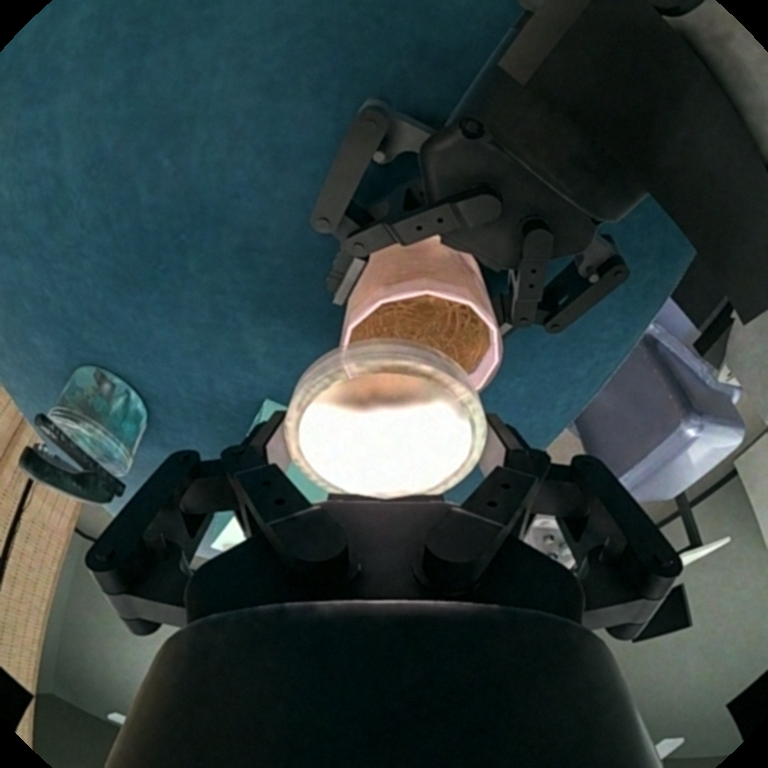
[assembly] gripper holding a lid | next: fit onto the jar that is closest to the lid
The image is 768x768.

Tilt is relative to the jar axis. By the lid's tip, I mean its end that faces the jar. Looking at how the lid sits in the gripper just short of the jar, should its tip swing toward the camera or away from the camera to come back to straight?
Its tip should swing 11° toward the camera.
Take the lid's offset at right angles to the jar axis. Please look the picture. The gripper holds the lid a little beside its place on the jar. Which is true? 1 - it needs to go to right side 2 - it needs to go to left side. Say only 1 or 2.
1
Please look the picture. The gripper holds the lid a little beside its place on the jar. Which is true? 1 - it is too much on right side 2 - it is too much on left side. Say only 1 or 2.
2
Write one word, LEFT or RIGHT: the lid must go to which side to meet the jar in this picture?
RIGHT
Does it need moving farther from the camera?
No.
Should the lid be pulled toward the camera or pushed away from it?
pulled
